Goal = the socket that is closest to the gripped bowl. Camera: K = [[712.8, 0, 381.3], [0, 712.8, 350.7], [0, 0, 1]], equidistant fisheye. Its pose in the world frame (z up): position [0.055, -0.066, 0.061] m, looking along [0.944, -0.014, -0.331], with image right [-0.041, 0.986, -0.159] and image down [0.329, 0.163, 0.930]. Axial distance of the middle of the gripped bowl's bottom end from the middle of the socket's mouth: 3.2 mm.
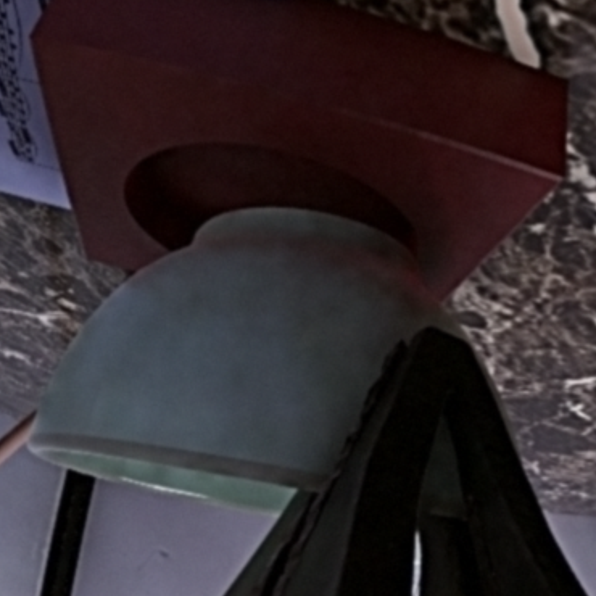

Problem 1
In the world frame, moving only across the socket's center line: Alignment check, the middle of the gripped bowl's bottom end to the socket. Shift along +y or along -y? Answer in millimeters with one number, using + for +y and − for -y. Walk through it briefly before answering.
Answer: Move right ≈ -11.0 mm, along [0.19, 0.98, 0.00]
Move to the far side ≈ -3.9 mm, along [0.98, -0.19, 0.00]
y: -11.0 × 0.98 + -3.9 × -0.19 = -10.0 mm
Answer: -10.0
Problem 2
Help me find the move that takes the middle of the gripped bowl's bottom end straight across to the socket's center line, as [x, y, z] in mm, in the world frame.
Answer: [-5.9, -10.1, 0.0]
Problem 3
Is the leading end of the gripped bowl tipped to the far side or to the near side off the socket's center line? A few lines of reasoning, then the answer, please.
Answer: If it were straight, the gripped bowl would be seen about 65° from end-on
It's seen about 67° from end-on
Its back end leans 67 - 65 = 2° to the far side, so its leading end points to the near side
Answer: near side
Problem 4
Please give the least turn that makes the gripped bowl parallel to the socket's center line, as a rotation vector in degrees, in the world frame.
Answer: [3, -3, 0]
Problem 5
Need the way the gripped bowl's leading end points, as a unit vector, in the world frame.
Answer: [-0.05, -0.05, -1.00]
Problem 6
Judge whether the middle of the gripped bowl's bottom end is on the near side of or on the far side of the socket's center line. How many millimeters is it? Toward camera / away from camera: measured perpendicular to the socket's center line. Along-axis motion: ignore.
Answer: far side, 3.9 mm
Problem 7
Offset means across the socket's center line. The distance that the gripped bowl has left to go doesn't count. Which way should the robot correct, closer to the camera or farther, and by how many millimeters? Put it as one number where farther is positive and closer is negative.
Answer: -3.9 mm
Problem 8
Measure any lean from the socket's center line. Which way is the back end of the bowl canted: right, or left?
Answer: It's canted right.
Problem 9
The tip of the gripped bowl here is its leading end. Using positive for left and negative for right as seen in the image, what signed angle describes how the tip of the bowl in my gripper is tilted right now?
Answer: 3°
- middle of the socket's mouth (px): x=268, y=230
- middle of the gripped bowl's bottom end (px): x=306, y=258
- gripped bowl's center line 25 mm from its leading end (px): x=291, y=352
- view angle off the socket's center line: 63 deg
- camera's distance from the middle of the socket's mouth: 18.0 cm
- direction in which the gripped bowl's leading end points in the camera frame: [0.12, -0.95, 0.28]
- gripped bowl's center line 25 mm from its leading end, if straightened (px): x=286, y=349
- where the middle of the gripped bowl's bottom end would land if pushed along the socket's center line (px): x=308, y=247
